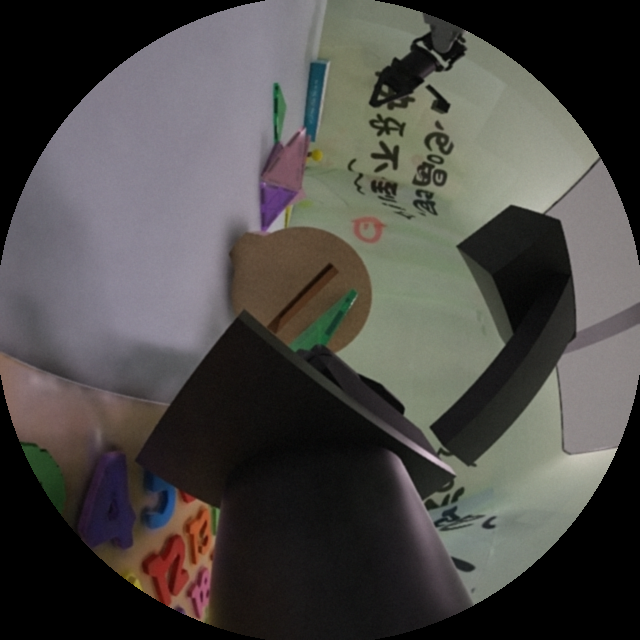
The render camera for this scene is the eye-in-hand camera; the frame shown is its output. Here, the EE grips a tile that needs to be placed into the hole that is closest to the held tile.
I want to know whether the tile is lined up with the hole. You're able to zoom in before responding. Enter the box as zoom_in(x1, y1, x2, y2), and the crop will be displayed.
zoom_in(220, 210, 430, 420)
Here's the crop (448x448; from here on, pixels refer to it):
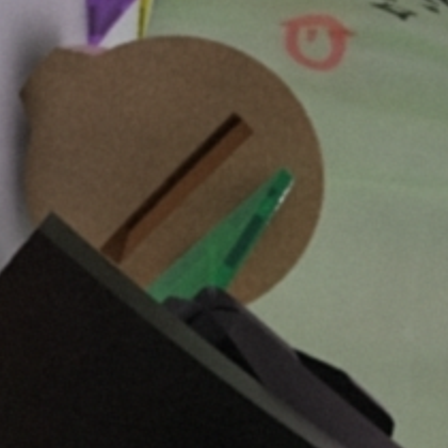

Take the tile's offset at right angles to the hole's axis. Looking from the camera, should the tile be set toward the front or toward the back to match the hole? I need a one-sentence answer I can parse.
It should be set toward the front.

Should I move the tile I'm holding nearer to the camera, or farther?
I should move it nearer.

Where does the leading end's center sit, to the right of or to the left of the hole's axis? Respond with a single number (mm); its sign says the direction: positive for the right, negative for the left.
16.4

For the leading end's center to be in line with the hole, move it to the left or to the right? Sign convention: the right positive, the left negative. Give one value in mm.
-16.4

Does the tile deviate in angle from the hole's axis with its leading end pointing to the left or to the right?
Right

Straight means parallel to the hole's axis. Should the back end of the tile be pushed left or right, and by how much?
Right, 2°
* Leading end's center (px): (215,236)
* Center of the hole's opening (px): (172,192)
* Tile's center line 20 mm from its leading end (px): (215,262)
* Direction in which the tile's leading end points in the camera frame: [0.01, -0.43, 0.90]
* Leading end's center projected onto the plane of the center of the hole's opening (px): (214,222)
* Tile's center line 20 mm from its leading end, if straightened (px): (217,260)
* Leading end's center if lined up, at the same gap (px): (170,204)
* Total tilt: 3 degrees
